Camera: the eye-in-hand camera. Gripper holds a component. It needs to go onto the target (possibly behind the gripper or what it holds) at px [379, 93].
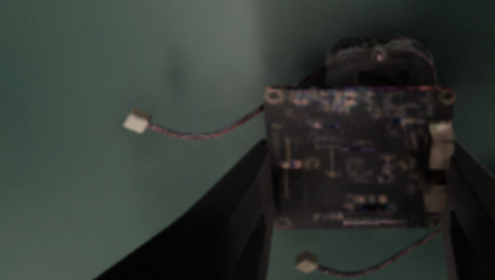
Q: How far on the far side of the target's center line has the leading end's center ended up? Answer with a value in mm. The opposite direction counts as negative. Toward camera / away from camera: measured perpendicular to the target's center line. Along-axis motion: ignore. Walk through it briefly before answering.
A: Leading end at (358, 157), target at (379, 93)
Gap along the axis ≈ 11.2 mm
Pushed straight on, it lands at (358, 123)
Its miss has a component of 28.4 px away from the camera
Scale that way ≈ 3.44 px/mm
Offset = 28.4 / 3.44 = 8.3 mm
=> 8.3
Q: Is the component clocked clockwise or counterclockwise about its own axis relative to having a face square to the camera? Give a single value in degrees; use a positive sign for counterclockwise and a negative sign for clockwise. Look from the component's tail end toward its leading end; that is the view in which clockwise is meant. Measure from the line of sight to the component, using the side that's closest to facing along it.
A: -1
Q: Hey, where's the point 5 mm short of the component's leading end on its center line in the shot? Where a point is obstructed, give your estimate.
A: (358, 175)
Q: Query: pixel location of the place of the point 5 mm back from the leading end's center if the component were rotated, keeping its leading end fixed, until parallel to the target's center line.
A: (358, 175)
